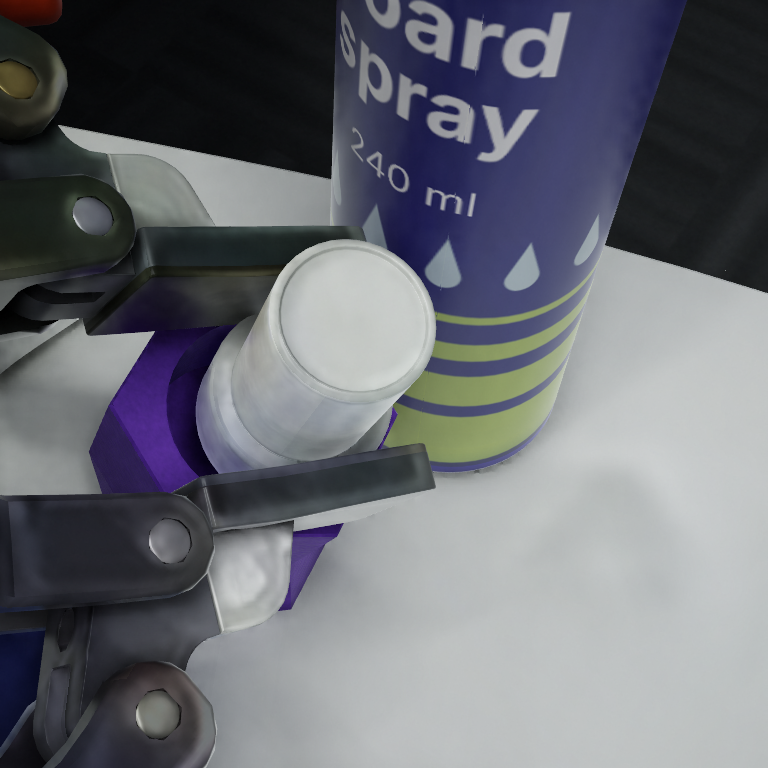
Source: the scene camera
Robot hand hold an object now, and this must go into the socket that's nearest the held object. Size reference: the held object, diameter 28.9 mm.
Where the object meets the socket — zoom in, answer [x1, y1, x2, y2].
[70, 240, 520, 690]
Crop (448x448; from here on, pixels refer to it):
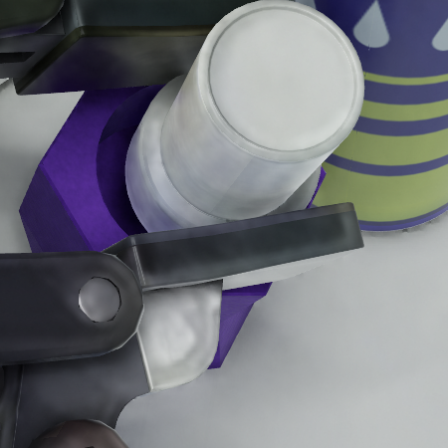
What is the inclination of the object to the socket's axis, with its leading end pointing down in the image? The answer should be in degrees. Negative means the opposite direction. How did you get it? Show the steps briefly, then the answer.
Leading end at [214, 175]
30 mm back along its center line: [255, 119]
If it were straight, that would be at [270, 115]
The difference has a component of 5.8 px down in the image
At about 6.88 px/mm, that's 5.8 / 6.88 = 0.8 mm
Its tail end leans asin(0.8 / 30) = 2° that way, so its leading end points up in the image
Answer: -2
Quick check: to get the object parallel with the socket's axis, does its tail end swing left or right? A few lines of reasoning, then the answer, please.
Leading end at [214, 175]
30 mm back along its center line: [255, 119]
If it were straight, that would be at [270, 115]
The difference has a component of 15.3 px left
At about 7.04 px/mm, that's 15.3 / 7.04 = 2.2 mm
Its tail end leans asin(2.2 / 30) = 4° that way, so its leading end points right
Answer: Right
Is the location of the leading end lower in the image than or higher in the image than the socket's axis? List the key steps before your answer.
Leading end at [214, 175], socket at [189, 168]
Gap along the axis ≈ 2.6 mm
Pushed straight in, it lands at [210, 179]
Its miss has a component of 9.1 px down in the image
Scale that way ≈ 5.91 px/mm
Offset = 9.1 / 5.91 = 1.5 mm
Answer: Lower
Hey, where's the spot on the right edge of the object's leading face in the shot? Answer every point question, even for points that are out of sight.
[301, 182]
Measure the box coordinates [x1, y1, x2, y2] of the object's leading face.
[124, 89, 300, 264]
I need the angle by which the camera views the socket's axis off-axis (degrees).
21°
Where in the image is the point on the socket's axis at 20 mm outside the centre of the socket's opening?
[221, 130]
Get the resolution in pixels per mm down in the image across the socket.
5.9
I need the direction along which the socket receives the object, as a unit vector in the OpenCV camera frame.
[-0.33, 0.30, 0.89]
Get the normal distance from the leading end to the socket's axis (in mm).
3.9 mm
